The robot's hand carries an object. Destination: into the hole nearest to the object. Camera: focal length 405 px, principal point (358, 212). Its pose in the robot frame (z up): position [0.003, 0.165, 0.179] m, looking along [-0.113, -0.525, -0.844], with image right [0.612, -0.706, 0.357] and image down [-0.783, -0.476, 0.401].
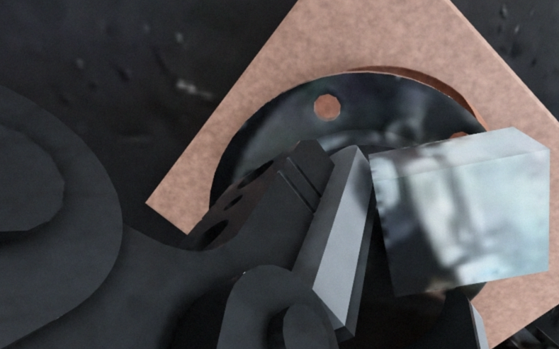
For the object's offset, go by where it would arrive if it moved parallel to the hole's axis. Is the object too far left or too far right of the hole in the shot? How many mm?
Left, 3.5 mm

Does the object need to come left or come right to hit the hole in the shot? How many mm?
Right, 3.5 mm

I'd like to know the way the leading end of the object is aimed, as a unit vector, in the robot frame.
[0.21, -0.26, -0.94]

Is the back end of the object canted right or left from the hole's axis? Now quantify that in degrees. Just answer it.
right, 6.1°

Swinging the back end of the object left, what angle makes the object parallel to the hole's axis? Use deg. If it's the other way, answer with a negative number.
6.1

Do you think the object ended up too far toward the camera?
Yes

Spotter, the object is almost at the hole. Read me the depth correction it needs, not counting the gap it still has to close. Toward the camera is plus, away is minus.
-2.9 mm

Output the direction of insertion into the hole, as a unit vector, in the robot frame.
[0.27, -0.34, -0.90]
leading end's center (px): (361, 222)
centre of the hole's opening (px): (378, 192)
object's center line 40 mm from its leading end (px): (370, 338)
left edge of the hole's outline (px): (260, 177)
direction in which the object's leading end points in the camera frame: [-0.03, -0.42, 0.91]
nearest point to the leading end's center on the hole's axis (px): (374, 234)
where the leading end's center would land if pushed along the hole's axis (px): (368, 182)
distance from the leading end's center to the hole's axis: 4.6 mm
